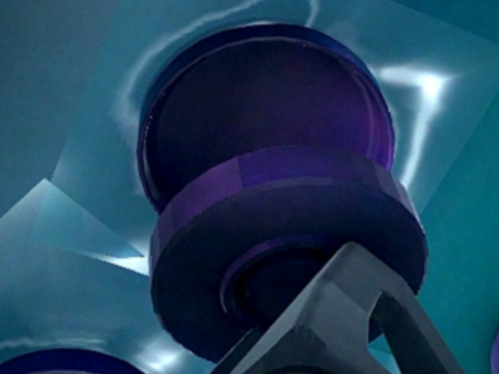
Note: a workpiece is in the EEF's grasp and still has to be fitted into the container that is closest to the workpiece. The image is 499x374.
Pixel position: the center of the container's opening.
x=267, y=157
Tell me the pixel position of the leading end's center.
x=282, y=242
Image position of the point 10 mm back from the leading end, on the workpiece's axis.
x=291, y=278
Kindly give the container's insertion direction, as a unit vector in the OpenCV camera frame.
[-0.09, -0.49, 0.87]
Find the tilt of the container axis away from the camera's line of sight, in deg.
30.0
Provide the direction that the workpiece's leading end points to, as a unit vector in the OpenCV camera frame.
[-0.15, -0.64, 0.76]
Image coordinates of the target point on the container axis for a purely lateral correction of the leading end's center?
x=282, y=243
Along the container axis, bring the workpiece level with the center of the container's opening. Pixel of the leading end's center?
x=267, y=156
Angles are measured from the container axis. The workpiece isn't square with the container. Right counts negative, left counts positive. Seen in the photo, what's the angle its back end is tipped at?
-1.8°
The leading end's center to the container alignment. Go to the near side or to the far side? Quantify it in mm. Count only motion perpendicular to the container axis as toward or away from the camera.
0.1 mm to the far side
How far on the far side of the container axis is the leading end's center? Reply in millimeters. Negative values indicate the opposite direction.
-0.1
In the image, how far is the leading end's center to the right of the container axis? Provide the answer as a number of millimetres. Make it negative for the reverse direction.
0.0
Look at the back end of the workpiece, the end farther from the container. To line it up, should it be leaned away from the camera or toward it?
Toward it
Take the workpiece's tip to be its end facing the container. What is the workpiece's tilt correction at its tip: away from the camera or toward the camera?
The tip needs 10.9° away from the camera.
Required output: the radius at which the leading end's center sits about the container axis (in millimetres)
0.1
